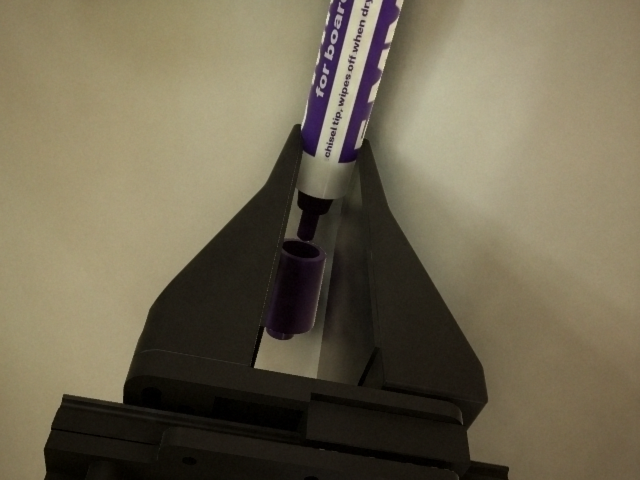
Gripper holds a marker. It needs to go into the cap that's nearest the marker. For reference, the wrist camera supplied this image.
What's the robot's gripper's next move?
Swing the marker's tail end 10 degrees further from the camera, pivoting on its leading end. Move the marker 3 mm nearer to the camera. Then guide it straight in.
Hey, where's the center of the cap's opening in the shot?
[300, 249]
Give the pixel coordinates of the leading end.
[303, 241]
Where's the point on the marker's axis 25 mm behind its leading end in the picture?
[323, 165]
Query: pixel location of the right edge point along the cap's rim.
[319, 254]
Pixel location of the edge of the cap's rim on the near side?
[298, 257]
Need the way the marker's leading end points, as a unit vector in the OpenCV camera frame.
[-0.23, 0.82, 0.52]
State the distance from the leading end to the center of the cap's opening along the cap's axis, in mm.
1 mm
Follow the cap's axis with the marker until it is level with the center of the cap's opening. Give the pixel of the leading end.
[302, 245]
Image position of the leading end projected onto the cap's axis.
[301, 245]
